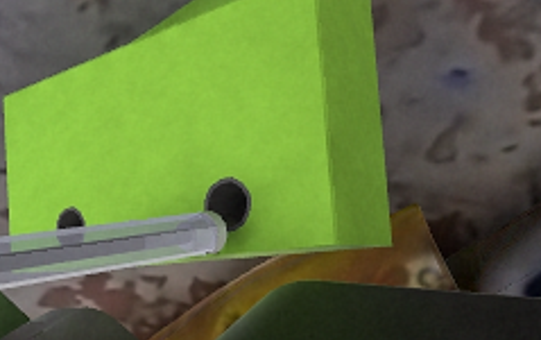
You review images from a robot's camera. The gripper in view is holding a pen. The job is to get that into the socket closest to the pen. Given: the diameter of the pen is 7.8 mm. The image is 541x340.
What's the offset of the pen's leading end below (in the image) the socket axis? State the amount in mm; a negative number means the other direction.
5.1

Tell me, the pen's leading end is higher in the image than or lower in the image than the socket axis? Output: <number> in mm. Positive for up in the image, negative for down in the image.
-5.1

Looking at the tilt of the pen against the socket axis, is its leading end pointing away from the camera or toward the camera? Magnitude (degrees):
toward, 5°

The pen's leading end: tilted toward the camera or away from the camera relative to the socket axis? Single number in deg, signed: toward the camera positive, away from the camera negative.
5

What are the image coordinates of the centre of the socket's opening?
(226,204)

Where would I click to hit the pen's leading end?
(212,232)

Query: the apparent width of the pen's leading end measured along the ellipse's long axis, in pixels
43 px

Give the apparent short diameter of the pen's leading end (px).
33 px

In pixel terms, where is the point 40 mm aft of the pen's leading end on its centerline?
(33,258)

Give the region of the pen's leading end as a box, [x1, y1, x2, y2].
[196, 210, 229, 253]

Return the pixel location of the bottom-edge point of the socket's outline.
(225,228)

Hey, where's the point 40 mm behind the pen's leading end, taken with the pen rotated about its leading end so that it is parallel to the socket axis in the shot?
(46,227)

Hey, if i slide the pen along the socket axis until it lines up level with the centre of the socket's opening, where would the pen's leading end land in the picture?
(228,232)

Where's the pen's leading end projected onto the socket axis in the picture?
(211,203)
